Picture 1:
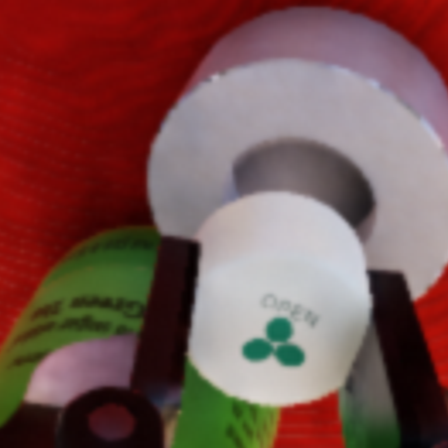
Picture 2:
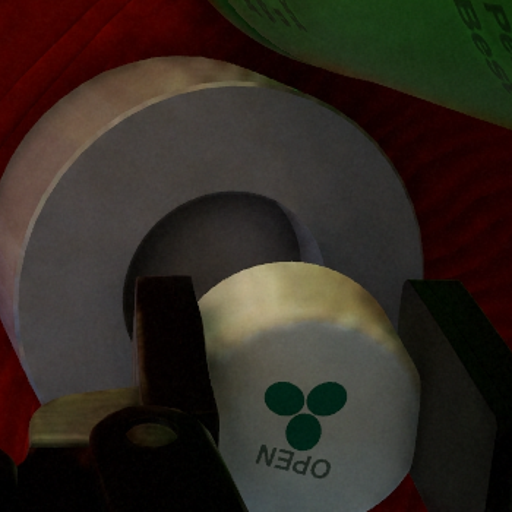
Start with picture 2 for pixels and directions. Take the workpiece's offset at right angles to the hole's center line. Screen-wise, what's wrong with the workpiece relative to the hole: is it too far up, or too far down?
It's too far down on the screen.

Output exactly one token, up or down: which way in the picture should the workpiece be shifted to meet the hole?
up

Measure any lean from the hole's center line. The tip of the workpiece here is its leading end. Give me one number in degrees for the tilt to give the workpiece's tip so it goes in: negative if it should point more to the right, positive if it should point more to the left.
+11°

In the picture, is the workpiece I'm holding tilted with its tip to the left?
No

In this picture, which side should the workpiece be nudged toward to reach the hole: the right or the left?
It should be nudged toward the left.

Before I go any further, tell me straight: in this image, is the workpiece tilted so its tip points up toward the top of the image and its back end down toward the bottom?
Yes

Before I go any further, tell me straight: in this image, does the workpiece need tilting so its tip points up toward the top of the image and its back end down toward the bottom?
No

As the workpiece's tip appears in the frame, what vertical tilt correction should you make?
Tip tilted down
